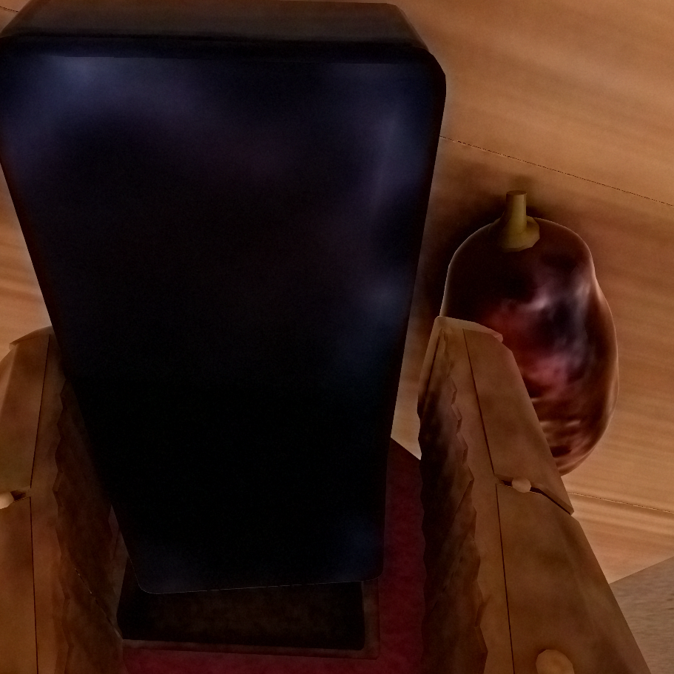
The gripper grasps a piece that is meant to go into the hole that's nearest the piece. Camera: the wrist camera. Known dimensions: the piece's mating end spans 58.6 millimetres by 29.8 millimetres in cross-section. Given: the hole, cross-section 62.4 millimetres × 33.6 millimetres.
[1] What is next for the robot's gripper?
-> Swing the piece's tail end 13° toward the viewer, pivoting on its leading end. Twist it 6° clockwise, as seen from its tail end. Move the piece 5.4 mm to the left and 6.0 mm toward the viewer. Then push it straight in.

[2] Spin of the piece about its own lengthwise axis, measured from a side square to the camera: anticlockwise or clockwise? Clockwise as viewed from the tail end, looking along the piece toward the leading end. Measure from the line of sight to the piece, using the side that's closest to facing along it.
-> Clockwise
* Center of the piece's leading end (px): x=261, y=537
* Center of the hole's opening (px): x=243, y=575
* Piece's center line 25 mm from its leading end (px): x=257, y=475
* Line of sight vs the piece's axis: 34°
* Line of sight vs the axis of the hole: 18°
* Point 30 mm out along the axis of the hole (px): x=238, y=532
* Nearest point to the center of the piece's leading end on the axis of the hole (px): x=242, y=563
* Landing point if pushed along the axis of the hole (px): x=262, y=550
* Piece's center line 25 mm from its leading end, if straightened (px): x=259, y=497
